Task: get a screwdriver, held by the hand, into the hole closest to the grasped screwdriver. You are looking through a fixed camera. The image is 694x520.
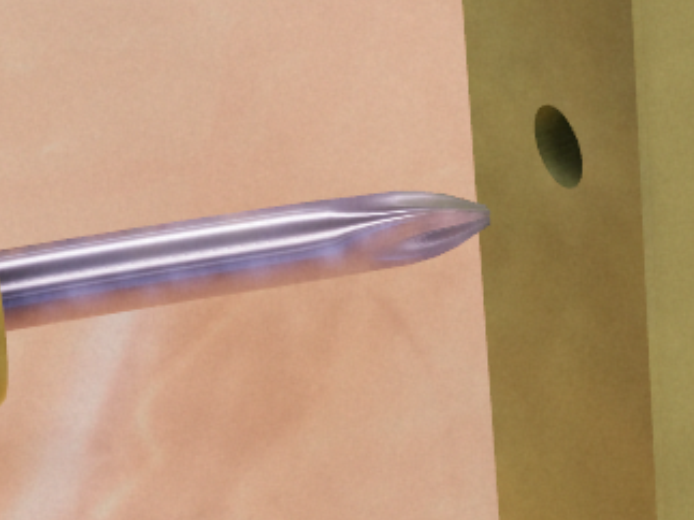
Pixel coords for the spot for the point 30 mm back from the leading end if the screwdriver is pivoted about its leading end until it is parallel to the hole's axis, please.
[141, 342]
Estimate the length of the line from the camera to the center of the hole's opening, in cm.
24.8 cm
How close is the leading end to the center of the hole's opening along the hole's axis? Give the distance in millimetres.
6 mm
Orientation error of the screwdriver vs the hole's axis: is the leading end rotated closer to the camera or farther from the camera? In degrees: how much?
Closer, 11 degrees
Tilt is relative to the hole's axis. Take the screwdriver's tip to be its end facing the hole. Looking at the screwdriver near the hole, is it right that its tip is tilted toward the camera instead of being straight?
Yes
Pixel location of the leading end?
[488, 214]
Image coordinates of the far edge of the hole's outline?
[539, 154]
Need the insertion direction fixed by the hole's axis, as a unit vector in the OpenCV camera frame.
[0.83, -0.25, 0.51]
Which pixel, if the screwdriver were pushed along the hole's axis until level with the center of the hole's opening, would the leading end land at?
[553, 190]
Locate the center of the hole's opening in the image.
[558, 146]
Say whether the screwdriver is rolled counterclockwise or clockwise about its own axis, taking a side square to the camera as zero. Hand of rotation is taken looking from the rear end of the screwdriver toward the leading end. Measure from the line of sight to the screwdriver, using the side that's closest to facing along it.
Clockwise
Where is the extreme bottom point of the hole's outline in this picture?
[573, 188]
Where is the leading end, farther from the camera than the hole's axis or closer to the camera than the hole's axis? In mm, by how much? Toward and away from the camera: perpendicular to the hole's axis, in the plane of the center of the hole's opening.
Farther, 3 mm
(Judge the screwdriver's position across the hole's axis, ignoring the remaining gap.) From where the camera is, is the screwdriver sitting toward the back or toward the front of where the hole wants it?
back
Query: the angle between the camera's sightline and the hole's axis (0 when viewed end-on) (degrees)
63 degrees
